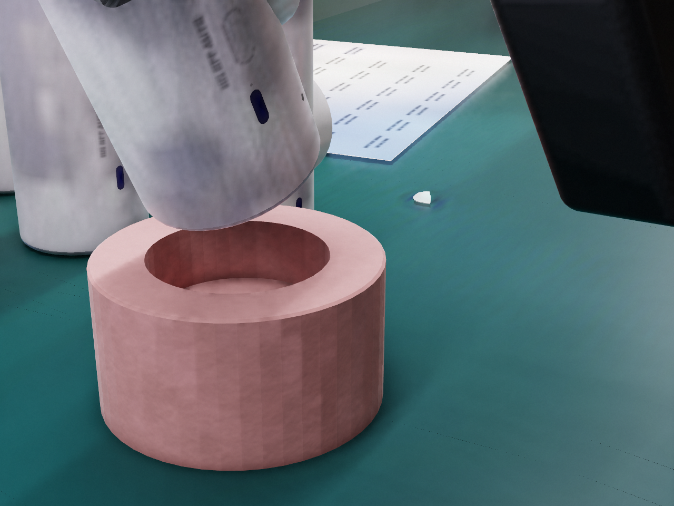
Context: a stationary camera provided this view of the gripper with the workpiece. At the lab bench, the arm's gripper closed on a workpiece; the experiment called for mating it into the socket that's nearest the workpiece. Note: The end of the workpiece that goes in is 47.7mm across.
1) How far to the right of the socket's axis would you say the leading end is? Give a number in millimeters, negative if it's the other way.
-1
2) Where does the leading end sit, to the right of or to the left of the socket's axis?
Left
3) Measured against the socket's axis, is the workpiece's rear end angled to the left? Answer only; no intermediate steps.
Yes
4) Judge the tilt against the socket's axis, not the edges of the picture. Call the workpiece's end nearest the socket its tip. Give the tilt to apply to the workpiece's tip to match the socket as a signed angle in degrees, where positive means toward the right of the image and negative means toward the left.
-17°
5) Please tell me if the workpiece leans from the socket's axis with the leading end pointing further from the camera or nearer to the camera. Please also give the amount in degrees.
Further, 18°
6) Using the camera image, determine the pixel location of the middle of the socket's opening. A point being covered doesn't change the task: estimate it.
(237, 254)
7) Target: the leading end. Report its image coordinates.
(231, 169)
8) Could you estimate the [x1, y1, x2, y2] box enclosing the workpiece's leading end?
[144, 111, 321, 234]
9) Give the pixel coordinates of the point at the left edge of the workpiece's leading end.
(143, 194)
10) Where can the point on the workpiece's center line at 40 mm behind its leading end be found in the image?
(175, 36)
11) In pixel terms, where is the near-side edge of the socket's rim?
(239, 293)
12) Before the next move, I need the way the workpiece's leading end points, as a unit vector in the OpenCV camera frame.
[0.26, 0.71, 0.65]
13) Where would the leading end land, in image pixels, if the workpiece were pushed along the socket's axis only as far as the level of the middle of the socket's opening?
(235, 254)
